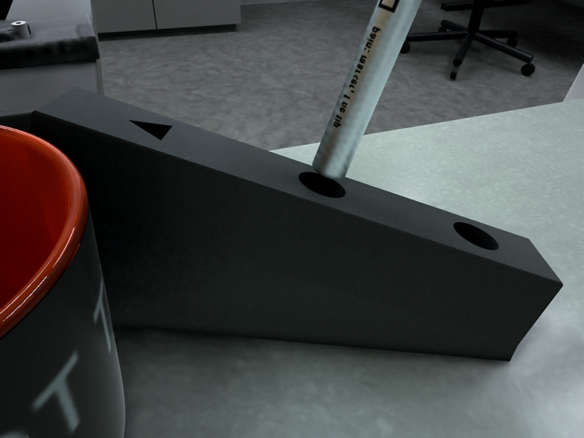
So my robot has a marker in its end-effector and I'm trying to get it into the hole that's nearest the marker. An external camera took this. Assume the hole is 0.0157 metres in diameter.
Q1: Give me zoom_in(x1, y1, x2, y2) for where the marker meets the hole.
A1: zoom_in(210, 20, 440, 250)
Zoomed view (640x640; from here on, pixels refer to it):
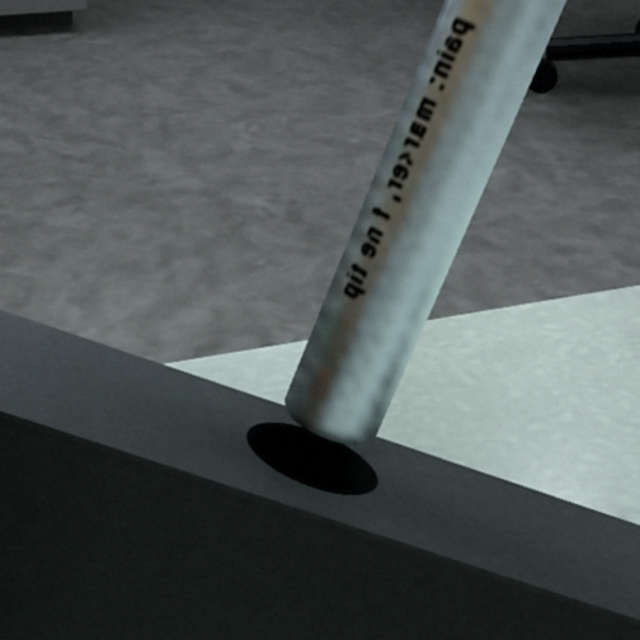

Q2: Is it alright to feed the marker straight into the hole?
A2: Not yet. Tilt the marker's rear end 2.8 degrees nearer to the camera, pivoting on its leading end. Then slide it straight in.

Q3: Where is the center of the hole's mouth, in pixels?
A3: (312, 457)

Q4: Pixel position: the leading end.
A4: (327, 425)

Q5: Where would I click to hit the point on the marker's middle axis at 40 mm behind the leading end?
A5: (478, 62)

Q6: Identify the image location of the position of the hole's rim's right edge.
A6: (377, 484)

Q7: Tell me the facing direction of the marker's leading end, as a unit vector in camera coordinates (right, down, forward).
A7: [-0.34, 0.84, 0.42]

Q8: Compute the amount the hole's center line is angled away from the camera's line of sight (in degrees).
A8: 67.7 degrees

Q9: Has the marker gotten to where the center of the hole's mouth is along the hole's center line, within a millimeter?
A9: No

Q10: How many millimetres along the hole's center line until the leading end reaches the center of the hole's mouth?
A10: 4.5 mm

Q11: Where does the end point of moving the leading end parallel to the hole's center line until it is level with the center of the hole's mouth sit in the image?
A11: (312, 460)
